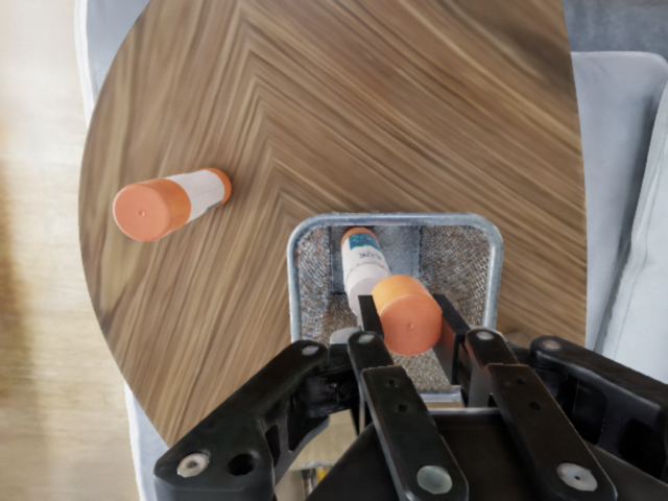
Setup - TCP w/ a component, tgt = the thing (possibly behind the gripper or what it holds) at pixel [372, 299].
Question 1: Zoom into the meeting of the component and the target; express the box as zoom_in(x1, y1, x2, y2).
zoom_in(320, 210, 490, 380)
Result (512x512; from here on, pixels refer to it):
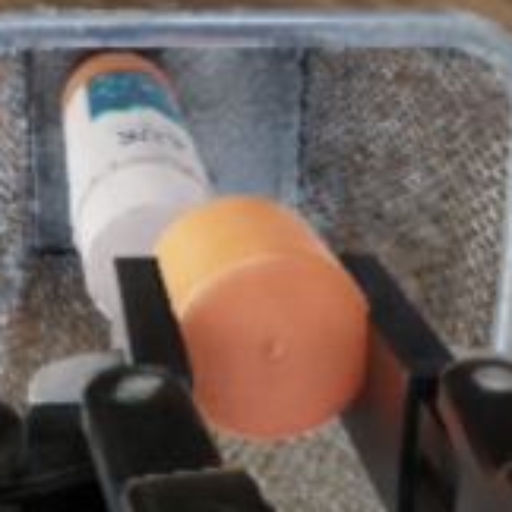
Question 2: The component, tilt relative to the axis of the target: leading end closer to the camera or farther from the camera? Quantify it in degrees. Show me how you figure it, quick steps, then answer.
Leading end at (236, 282)
20 mm back along its center line: (265, 335)
If it were straight, that would be at (261, 345)
The difference has a component of 8.0 px closer to the camera
At about 6.66 px/mm, that's 8.0 / 6.66 = 1.2 mm
Its rear end leans asin(1.2 / 20) = 3° that way, so its leading end points farther from the camera
So: Farther, 3°
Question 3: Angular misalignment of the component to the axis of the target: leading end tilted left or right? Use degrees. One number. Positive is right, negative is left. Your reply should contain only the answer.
-2
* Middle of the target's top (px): (157, 269)
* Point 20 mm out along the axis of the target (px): (171, 325)
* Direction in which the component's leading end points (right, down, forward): [-0.02, -0.22, 0.98]
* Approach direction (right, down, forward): [0.00, -0.29, 0.96]
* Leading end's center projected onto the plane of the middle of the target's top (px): (220, 243)
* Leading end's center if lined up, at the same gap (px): (167, 310)
